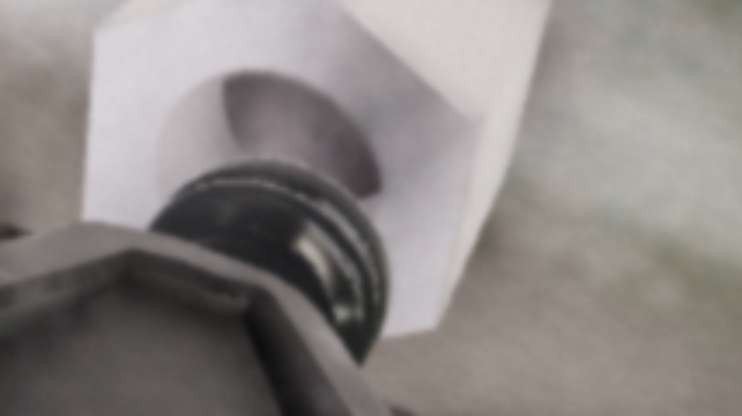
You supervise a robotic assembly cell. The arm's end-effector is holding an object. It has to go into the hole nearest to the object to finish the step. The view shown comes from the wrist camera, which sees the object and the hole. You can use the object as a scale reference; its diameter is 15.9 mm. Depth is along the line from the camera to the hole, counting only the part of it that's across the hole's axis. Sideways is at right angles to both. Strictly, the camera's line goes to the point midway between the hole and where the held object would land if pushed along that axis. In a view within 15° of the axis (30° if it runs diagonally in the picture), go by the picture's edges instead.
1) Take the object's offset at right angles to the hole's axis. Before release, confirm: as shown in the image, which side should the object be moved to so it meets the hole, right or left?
Left
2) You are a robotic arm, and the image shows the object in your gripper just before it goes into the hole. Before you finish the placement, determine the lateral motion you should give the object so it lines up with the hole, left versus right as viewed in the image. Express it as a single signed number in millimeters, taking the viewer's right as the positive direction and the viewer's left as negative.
-3.8 mm
